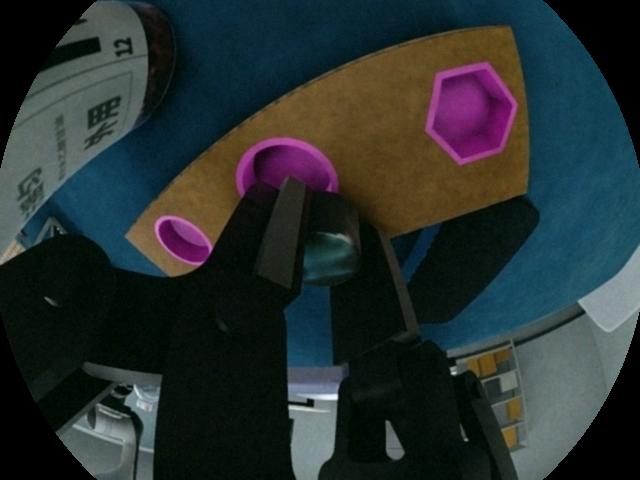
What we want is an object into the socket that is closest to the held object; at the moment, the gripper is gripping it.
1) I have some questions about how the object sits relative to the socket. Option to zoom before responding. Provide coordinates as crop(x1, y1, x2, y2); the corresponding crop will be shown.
crop(200, 50, 430, 280)
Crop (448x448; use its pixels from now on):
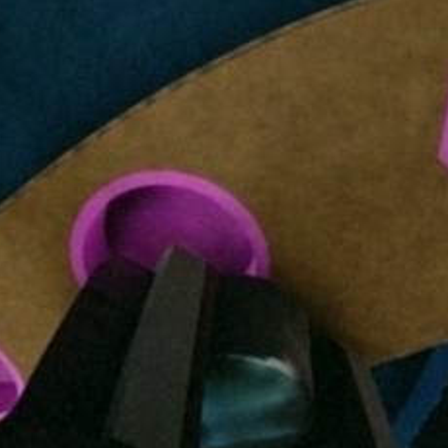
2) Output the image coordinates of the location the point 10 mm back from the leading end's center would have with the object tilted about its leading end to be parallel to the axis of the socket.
(233, 375)
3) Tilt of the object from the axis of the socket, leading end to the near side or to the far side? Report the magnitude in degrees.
1° to the far side
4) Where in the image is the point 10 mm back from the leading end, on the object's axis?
(234, 375)
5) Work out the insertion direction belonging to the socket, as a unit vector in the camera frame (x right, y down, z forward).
[0.08, -0.71, 0.70]
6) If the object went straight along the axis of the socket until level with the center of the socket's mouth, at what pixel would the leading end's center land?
(239, 322)
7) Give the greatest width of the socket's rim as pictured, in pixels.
176
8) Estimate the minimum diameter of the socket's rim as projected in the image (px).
146
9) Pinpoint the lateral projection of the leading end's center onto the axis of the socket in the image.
(163, 275)
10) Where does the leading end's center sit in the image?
(238, 331)
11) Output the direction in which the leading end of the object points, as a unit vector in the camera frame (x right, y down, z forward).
[0.07, -0.70, 0.71]
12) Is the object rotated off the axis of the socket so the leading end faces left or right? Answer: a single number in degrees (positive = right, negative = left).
0
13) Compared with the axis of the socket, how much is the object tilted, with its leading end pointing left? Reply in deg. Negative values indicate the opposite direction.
0
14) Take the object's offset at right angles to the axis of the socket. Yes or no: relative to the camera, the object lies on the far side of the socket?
Yes
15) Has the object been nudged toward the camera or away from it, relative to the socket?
Away from it
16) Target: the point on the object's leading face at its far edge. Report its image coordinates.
(224, 377)
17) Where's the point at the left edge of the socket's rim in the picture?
(82, 251)
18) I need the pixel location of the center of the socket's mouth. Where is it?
(166, 267)
